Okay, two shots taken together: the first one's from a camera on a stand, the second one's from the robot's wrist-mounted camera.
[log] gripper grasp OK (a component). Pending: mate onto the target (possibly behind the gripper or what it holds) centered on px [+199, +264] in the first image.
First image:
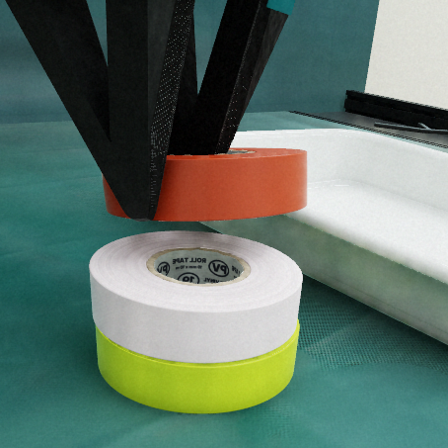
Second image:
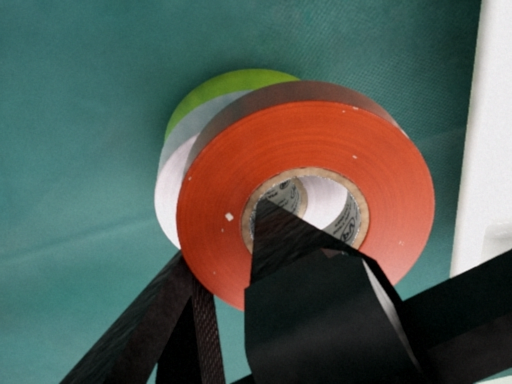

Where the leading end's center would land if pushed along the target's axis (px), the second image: (292, 165)
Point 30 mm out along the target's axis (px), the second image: (264, 266)

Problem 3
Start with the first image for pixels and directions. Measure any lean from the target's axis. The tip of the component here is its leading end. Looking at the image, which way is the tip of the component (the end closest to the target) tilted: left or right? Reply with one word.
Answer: right

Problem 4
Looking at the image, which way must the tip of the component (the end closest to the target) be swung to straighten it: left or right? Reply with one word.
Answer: left
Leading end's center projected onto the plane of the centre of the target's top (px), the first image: (207, 245)
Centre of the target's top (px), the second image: (257, 205)
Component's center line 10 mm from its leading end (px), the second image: (301, 209)
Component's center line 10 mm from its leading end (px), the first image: (207, 178)
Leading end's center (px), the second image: (297, 193)
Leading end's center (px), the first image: (208, 205)
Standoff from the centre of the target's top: 15.5 mm

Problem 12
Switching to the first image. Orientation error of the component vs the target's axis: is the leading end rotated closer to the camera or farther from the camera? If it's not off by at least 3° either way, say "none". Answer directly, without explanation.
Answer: Closer

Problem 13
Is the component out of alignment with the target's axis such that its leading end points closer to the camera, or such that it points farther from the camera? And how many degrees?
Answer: 9° closer

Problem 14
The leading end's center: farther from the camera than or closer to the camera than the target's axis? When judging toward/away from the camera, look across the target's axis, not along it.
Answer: Farther

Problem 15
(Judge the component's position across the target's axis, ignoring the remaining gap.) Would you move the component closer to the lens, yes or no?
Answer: Yes

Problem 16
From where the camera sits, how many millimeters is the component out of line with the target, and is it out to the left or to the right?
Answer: 2.8 mm, to the right

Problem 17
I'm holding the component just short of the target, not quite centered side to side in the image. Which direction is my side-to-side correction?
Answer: Leftward.

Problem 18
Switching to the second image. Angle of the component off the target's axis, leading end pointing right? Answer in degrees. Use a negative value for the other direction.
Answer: 0

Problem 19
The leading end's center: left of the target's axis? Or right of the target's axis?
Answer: Right

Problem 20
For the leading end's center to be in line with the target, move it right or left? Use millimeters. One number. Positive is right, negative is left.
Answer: -14.4
